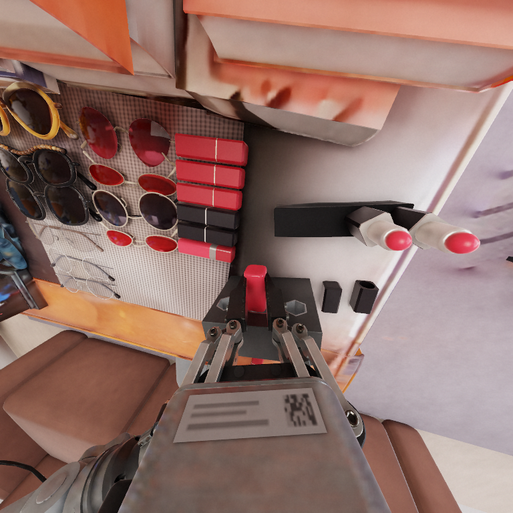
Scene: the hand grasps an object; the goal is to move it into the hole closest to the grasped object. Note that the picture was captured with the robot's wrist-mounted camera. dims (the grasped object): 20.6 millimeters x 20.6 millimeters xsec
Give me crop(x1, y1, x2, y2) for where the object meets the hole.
crop(190, 240, 290, 340)
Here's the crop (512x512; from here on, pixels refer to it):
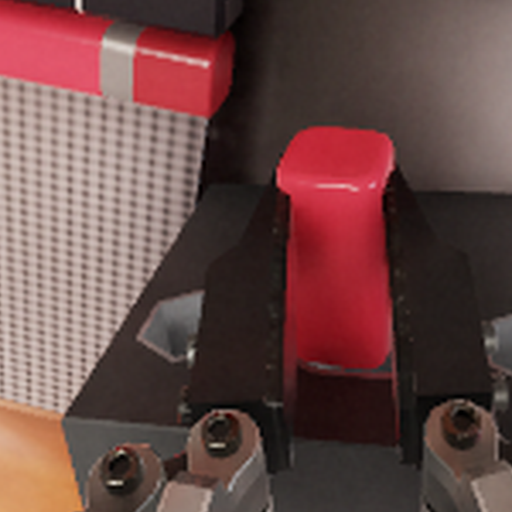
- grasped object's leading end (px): (346, 330)
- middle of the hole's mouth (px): (359, 333)
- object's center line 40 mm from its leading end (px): (337, 177)
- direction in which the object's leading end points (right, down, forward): [0.05, 0.89, 0.46]
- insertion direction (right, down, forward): [0.07, 0.92, 0.39]
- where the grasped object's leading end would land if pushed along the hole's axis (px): (346, 335)
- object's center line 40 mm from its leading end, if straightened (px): (333, 169)

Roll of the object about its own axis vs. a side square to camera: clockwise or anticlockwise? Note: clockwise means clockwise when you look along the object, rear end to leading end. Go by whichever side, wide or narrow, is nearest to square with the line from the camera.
clockwise

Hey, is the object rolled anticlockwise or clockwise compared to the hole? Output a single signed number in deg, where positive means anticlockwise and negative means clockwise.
-4

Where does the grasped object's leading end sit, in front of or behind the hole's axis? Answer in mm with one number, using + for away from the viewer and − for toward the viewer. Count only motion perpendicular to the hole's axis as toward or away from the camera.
0.0

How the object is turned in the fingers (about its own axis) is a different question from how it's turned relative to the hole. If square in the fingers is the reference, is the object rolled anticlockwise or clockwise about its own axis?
clockwise

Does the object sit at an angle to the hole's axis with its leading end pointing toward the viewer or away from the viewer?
away

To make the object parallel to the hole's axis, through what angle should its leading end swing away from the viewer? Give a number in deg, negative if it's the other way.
-4
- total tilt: 4°
